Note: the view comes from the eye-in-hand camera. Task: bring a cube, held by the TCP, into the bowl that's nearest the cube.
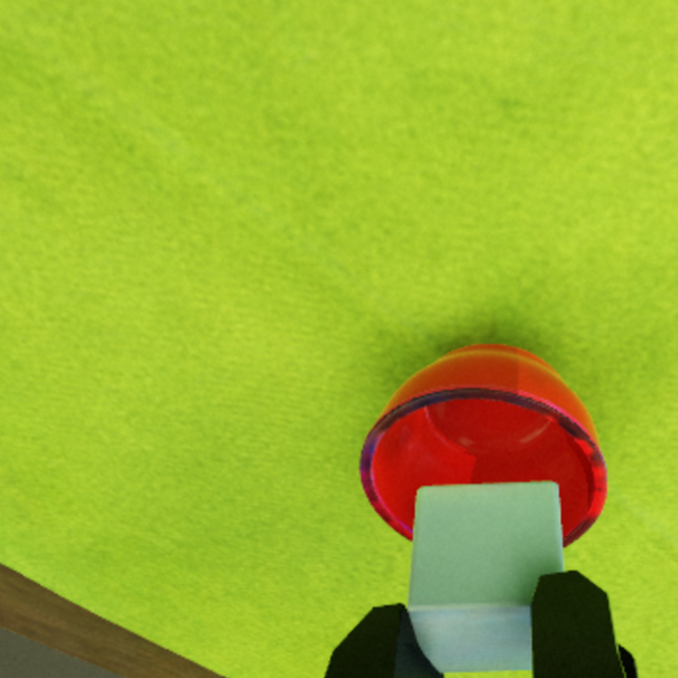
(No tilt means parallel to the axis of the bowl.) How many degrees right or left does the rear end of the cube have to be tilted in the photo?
6.1° left.
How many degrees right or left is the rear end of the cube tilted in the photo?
6.1° right.
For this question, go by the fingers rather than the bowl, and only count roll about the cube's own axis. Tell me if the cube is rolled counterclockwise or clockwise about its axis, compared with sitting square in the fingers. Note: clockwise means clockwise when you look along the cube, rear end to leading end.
clockwise
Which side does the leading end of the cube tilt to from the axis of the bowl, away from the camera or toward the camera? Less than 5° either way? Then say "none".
toward
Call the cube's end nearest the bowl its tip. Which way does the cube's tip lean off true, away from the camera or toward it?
Toward
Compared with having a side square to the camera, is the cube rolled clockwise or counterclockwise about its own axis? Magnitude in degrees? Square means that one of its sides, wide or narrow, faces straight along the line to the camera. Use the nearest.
counterclockwise, 3.8°
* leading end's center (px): [491, 519]
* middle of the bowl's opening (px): [482, 485]
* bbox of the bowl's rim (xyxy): [371, 400, 594, 557]
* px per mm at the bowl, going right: 5.3
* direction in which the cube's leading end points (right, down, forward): [-0.02, -0.72, 0.69]
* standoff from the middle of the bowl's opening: 7.8 mm
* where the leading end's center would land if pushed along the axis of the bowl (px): [495, 488]
